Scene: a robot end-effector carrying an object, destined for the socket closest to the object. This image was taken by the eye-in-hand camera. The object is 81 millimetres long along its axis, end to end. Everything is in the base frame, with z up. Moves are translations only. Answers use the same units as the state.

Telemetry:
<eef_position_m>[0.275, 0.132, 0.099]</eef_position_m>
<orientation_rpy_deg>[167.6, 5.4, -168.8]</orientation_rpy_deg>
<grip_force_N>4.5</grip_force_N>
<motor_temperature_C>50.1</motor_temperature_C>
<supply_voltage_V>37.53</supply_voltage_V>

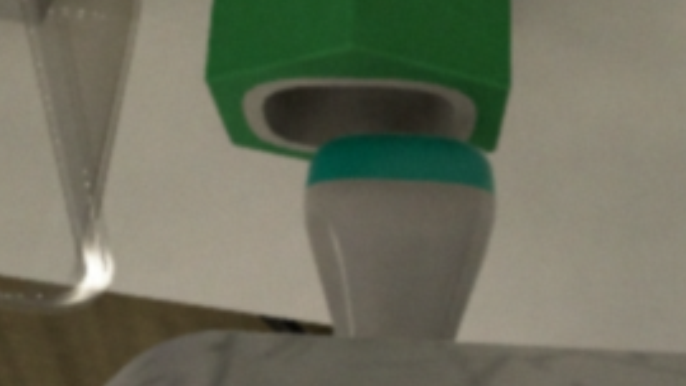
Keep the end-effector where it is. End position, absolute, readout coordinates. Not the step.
[0.275, 0.132, 0.099]
